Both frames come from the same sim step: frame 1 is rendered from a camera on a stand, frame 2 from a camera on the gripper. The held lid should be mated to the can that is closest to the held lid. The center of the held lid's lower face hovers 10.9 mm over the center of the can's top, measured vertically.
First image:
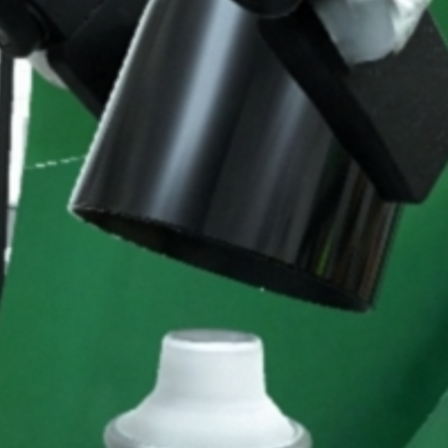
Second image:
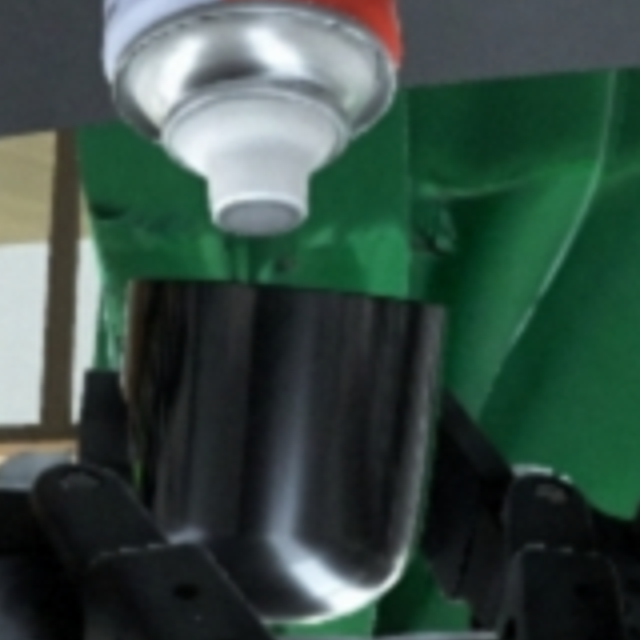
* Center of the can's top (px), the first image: (212, 335)
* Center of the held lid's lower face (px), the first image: (220, 262)
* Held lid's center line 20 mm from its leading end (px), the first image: (257, 151)
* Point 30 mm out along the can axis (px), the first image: (221, 145)
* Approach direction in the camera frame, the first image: [-0.05, 1.00, 0.00]
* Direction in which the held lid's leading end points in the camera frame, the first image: [-0.32, 0.93, -0.17]
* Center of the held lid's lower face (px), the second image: (288, 295)
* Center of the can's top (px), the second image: (259, 219)
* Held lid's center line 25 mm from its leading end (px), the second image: (274, 446)
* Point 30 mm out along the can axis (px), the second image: (264, 398)
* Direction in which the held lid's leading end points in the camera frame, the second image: [0.10, -0.99, 0.05]
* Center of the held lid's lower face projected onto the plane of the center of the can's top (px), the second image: (286, 235)
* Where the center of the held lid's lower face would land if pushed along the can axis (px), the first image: (217, 327)

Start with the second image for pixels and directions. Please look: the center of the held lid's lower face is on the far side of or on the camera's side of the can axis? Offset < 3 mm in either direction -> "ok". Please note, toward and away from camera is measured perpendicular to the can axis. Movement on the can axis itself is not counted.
Far side

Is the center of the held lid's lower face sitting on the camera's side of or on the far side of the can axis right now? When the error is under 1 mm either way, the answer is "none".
Far side

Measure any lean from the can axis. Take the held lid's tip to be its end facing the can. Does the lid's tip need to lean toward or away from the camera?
It needs to lean away from the camera.

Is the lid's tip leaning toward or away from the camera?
It's leaning toward the camera.

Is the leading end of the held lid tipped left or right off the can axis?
Right

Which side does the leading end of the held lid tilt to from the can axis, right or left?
Right

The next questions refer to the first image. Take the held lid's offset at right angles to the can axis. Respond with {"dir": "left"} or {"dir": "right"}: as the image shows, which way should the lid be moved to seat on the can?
{"dir": "left"}

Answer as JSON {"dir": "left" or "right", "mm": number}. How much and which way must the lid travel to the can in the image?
{"dir": "left", "mm": 0.6}

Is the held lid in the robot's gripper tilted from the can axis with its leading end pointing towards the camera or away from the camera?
Towards

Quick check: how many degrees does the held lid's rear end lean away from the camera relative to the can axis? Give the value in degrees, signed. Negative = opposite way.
+10
